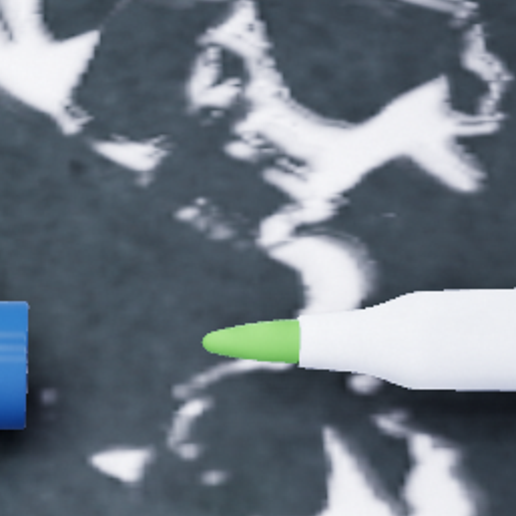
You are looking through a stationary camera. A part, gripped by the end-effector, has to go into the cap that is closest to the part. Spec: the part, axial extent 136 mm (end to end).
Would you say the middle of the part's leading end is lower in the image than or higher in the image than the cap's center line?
Higher

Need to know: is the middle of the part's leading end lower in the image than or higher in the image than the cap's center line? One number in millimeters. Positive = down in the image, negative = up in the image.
-1.9

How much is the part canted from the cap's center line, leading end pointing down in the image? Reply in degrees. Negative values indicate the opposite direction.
1
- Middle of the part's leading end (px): [202, 342]
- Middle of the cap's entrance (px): [26, 365]
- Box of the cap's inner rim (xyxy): [25, 311, 27, 419]
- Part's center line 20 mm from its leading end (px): [455, 339]
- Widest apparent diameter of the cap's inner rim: 109 px
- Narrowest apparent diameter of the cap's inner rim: 1 px
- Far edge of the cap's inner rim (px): [26, 365]
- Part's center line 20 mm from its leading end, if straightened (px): [455, 342]
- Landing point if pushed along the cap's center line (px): [27, 342]
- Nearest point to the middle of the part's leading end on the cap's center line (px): [199, 365]
